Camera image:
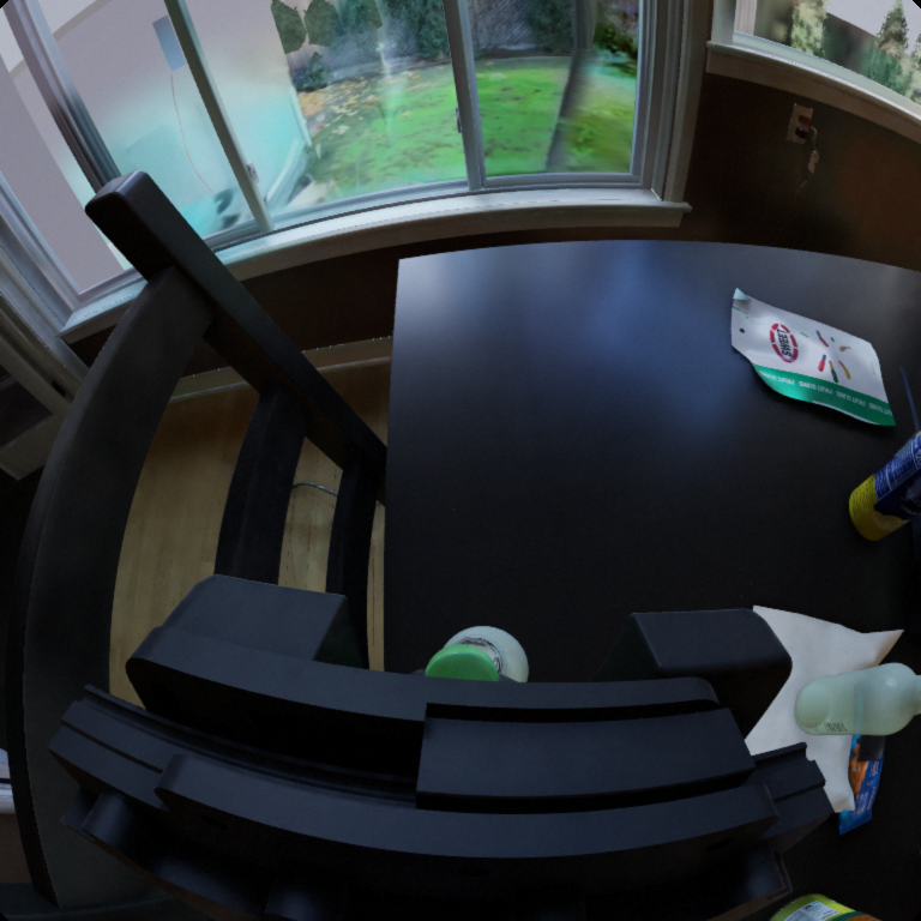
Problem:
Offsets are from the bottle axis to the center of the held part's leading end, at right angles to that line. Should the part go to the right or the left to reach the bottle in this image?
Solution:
The right
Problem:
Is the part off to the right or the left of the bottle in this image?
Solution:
The left
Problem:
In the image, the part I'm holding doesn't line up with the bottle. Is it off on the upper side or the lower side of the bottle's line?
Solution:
lower
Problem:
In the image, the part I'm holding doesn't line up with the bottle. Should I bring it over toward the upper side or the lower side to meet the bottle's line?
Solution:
upper
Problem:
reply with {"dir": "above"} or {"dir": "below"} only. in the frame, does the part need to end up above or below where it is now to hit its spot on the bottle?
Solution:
{"dir": "above"}
